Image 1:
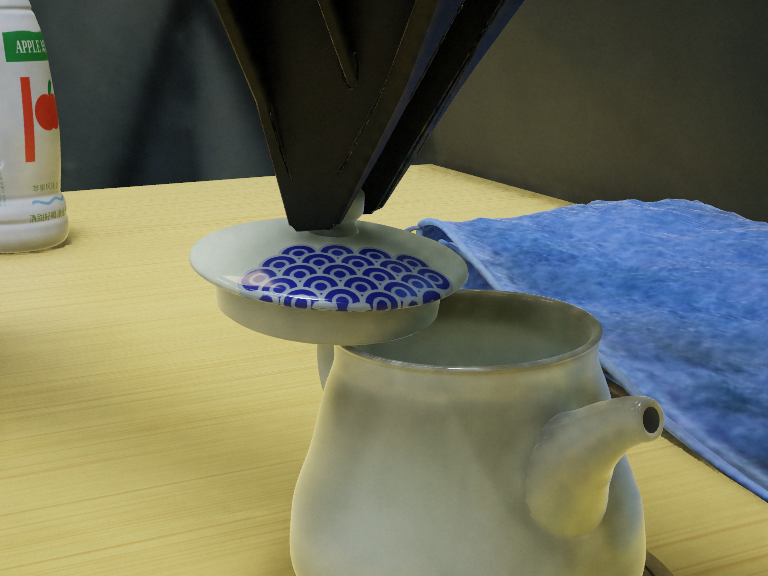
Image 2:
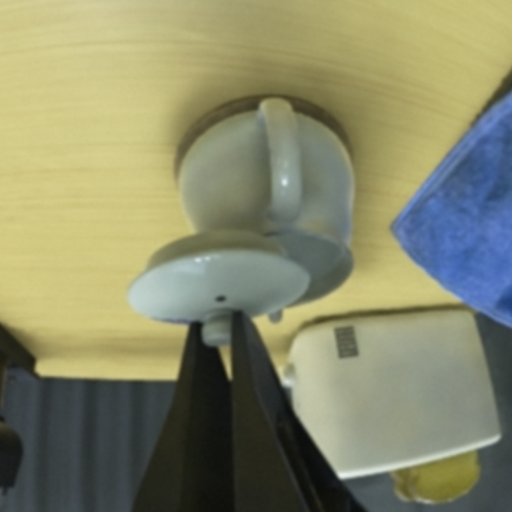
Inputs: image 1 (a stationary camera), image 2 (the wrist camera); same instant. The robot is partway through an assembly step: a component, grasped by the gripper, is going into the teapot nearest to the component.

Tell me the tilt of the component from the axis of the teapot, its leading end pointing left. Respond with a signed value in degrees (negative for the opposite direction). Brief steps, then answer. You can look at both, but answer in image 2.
Leading end at [216, 266]
20 mm back along its center line: [221, 319]
If it were straight, that would be at [218, 317]
The difference has a component of 2.4 px right
At about 2.95 px/mm, that's 2.4 / 2.95 = 0.8 mm
Its back end leans asin(0.8 / 20) = 2° that way, so its leading end points left
=> +2
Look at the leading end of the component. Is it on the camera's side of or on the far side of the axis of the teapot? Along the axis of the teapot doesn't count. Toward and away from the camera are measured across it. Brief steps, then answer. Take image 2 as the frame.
Image 2: leading end at [216, 266], teapot at [280, 277]
Image 1: leading end at [327, 304], teapot at [464, 323]
Let g be the gap along the axis, d the offset away from image 2's camera, and s the offset to the right in image 2
s ≈ -24.3 mm
In image 2 it looks -7.2 mm out along the axis: 0.87 g + 0.49 d + 0.05 s = -7.2
In image 1 it looks 4.3 mm out along the axis: 0.96 g - 0.22 d + 0.19 s = 4.3
Solving: g = 4.6 mm, d = -20.4 mm
=> Camera's side
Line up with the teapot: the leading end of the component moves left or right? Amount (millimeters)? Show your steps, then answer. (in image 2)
Leading end at [216, 266], teapot at [280, 277]
Gap along the axis ≈ 4.5 mm
Pushed straight in, it lands at [215, 256]
Its miss has a component of 62.6 px left
Scale that way ≈ 2.57 px/mm
Offset = 62.6 / 2.57 = 24.4 mm
=> 24.4 mm right
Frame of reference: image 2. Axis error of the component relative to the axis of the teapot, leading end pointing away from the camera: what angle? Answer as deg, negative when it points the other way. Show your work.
Leading end at [216, 266]
20 mm back along its center line: [221, 319]
If it were straight, that would be at [218, 317]
The difference has a component of 2.8 px away from the camera
At about 1.24 px/mm, that's 2.8 / 1.24 = 2.3 mm
Its back end leans asin(2.3 / 20) = 7° that way, so its leading end points towards the camera
=> -7
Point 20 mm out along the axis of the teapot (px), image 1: [464, 238]
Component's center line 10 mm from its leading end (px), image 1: [330, 263]
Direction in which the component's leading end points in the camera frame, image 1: [-0.08, 0.94, 0.32]
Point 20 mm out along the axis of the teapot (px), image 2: [286, 321]
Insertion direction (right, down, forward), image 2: [-0.07, -0.89, 0.45]
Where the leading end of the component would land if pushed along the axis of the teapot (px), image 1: [328, 323]
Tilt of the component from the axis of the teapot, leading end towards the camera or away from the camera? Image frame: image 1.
Away
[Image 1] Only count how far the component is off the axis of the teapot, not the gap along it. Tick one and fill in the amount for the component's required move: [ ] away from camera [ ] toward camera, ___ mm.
Toward camera, 2.2 mm
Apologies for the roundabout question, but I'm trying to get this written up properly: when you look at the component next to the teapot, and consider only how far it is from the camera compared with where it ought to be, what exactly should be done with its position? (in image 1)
Move it closer to the camera
